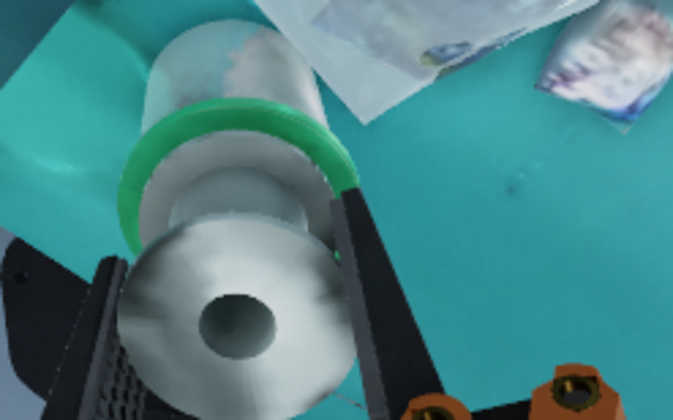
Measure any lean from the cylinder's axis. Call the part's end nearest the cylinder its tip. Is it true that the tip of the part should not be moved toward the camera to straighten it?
No
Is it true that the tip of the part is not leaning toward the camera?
Yes
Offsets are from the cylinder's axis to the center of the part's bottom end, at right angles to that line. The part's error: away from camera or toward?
Toward the camera.
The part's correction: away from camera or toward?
Away from the camera.
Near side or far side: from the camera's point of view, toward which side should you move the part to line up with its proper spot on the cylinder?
Far side
